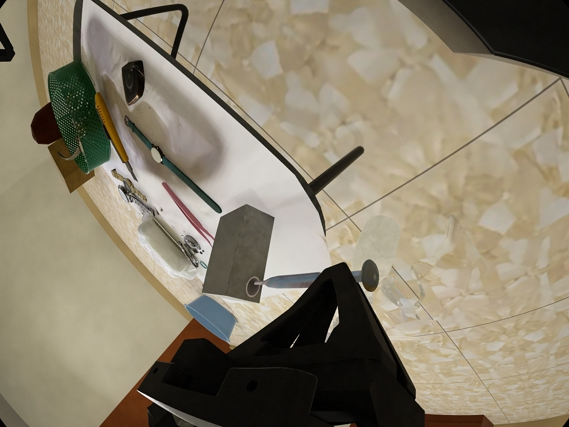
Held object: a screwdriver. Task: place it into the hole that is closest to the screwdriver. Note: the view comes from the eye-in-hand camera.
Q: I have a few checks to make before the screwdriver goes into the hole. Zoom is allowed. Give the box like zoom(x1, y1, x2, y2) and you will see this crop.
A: zoom(190, 240, 290, 340)
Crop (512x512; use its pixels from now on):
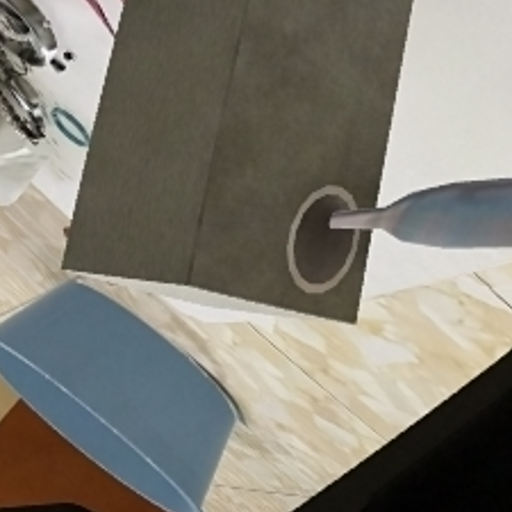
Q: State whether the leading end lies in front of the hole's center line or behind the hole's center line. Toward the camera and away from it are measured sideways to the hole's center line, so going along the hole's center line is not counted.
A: behind
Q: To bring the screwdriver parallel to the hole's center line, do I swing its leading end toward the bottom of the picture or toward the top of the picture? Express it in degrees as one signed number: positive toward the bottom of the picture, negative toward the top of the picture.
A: 0
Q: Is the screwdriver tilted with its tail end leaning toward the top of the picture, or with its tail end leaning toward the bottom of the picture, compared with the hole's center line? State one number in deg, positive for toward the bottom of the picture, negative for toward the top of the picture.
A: 0
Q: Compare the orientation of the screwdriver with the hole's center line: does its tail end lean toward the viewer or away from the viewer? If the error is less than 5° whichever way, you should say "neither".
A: neither
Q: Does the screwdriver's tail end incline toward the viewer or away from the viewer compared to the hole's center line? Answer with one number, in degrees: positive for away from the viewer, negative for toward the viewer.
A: -1
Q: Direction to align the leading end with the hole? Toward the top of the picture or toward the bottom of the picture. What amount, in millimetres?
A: down, 3.2 mm
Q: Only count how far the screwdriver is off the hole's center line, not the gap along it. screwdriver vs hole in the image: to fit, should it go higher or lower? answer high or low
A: low
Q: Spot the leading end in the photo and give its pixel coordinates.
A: (332, 219)
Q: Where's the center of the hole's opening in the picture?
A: (324, 239)
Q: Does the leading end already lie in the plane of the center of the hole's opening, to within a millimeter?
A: yes
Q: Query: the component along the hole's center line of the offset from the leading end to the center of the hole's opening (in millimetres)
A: 0.2 mm
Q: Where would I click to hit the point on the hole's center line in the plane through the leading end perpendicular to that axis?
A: (324, 239)
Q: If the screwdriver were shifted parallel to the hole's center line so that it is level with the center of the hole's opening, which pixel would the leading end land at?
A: (332, 219)
